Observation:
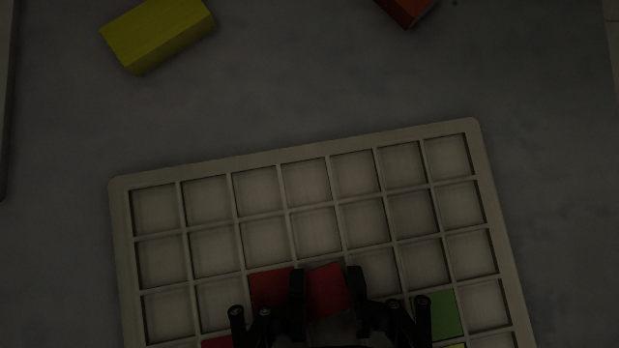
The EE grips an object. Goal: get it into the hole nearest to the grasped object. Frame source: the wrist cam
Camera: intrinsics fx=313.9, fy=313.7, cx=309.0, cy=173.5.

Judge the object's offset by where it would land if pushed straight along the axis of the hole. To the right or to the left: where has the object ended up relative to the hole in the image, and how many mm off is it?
To the left, 1.4 mm
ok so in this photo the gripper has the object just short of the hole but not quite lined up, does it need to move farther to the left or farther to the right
farther to the right
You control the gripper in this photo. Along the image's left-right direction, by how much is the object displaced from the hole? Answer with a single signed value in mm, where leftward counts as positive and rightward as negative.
+1.4 mm
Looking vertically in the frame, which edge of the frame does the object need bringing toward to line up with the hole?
The top edge
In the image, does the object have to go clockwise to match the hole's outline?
Yes.
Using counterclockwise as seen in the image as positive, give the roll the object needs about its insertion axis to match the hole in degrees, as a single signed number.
-9
